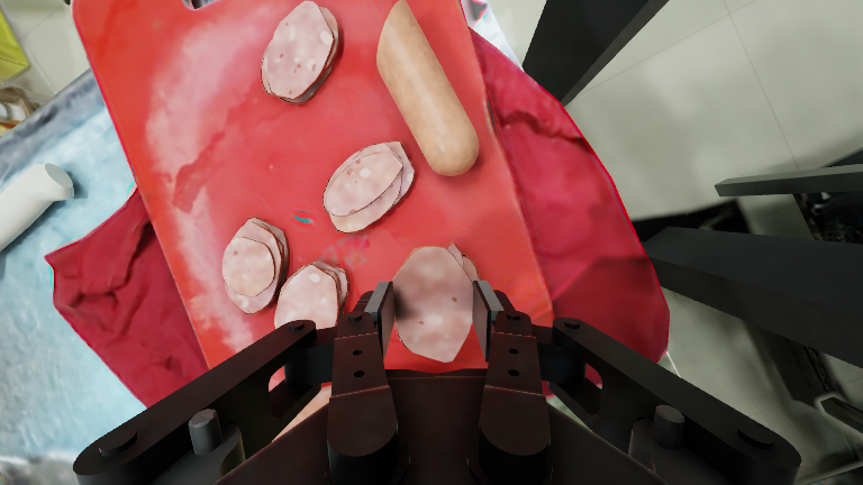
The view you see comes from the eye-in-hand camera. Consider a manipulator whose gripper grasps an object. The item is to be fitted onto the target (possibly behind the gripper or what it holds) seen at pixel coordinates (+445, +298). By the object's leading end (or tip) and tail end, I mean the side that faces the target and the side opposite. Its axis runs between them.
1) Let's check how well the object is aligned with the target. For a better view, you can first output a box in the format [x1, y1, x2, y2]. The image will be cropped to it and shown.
[290, 130, 570, 410]
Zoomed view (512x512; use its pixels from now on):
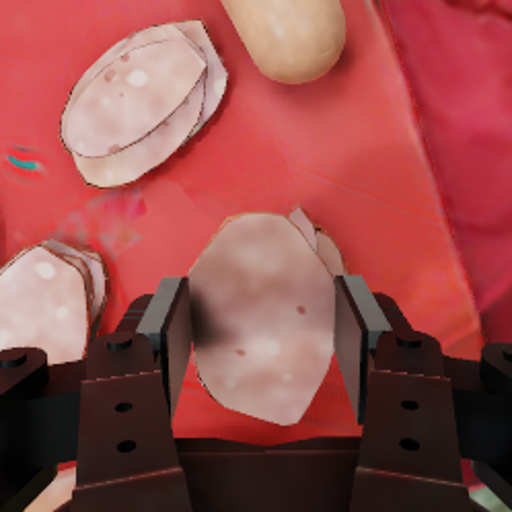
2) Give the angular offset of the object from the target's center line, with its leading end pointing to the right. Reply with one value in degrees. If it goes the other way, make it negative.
-9
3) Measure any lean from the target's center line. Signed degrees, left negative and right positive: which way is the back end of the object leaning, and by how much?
+9°
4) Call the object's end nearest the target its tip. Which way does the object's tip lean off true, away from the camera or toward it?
Toward
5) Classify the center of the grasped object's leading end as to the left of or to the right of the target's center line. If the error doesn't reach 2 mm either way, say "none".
Left
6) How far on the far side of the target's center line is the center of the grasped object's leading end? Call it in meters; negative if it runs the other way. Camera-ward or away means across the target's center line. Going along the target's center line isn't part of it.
-0.0081
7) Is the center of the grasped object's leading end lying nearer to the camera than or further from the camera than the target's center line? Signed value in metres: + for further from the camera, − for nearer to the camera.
-0.0081
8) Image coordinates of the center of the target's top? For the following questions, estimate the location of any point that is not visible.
[284, 307]
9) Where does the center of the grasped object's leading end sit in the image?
[261, 320]
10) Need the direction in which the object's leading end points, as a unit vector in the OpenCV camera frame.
[-0.01, -0.27, 0.96]
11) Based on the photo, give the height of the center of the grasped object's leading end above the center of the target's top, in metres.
0.0441 m
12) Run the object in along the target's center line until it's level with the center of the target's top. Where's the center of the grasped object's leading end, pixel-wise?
[275, 281]
